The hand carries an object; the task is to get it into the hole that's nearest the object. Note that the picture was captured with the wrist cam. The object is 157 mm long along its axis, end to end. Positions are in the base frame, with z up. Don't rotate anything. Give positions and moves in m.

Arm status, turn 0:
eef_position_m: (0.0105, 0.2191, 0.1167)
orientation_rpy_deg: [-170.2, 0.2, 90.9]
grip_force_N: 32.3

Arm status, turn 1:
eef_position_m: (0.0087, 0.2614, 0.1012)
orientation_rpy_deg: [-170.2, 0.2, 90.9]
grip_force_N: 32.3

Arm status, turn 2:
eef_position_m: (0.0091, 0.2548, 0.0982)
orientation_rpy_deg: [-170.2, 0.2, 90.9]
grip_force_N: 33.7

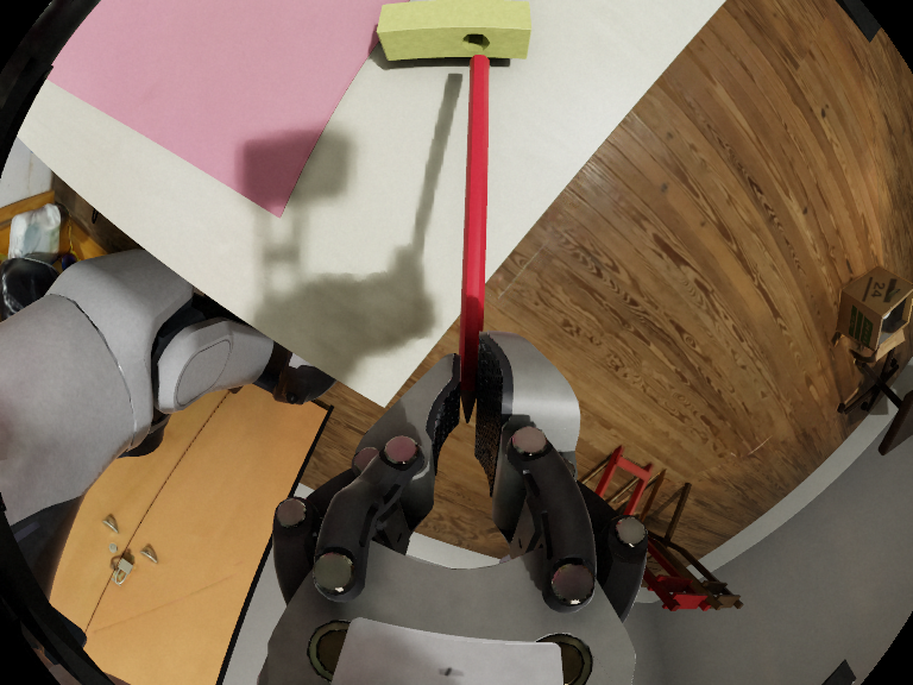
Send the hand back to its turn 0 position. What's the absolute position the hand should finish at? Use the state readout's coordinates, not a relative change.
(0.0105, 0.2191, 0.1167)

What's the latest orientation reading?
[-170.2, 0.2, 90.9]
